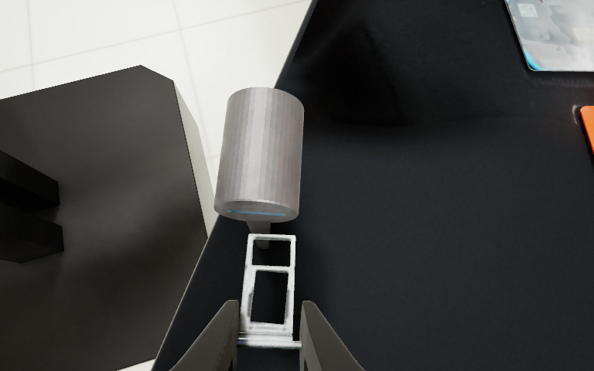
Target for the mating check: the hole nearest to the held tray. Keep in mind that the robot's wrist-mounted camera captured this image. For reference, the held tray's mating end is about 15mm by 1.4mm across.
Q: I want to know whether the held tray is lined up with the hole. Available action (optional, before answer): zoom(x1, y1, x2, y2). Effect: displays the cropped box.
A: zoom(170, 161, 380, 371)
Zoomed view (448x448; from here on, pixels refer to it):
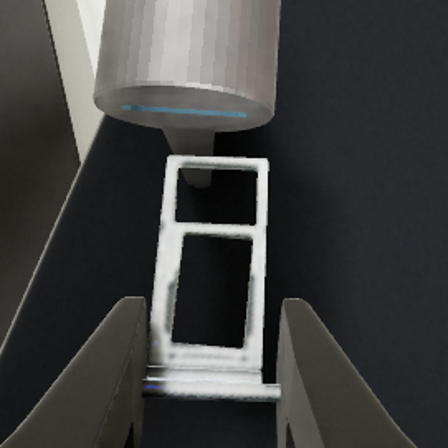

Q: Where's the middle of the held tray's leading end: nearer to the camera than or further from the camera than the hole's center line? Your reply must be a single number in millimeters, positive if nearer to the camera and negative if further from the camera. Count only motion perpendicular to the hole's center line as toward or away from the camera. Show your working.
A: Leading end at [218, 157], hole at [184, 111]
Gap along the axis ≈ 6.3 mm
Pushed straight in, it lands at [221, 115]
Its miss has a component of 1.7 px further from the camera
Scale that way ≈ 1.69 px/mm
Offset = 1.7 / 1.69 = 1.0 mm
So: -1.0

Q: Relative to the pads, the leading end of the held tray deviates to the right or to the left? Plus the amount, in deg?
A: Right, 1 degree

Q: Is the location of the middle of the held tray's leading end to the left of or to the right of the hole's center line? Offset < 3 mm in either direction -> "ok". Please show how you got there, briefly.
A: Leading end at [218, 157], hole at [184, 111]
Gap along the axis ≈ 6.3 mm
Pushed straight in, it lands at [221, 115]
Its miss has a component of 37.3 px to the right
Scale that way ≈ 6.79 px/mm
Offset = 37.3 / 6.79 = 5.5 mm
So: Right

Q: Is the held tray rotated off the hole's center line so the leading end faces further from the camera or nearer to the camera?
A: Further

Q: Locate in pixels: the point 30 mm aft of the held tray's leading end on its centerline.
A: [206, 377]

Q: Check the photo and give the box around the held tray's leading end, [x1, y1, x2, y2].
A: [167, 153, 268, 160]

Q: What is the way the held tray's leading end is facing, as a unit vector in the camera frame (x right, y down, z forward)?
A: [0.02, -0.89, 0.45]

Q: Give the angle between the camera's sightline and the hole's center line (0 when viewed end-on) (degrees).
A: 76 degrees

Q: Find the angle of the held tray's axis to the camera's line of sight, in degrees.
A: 71 degrees
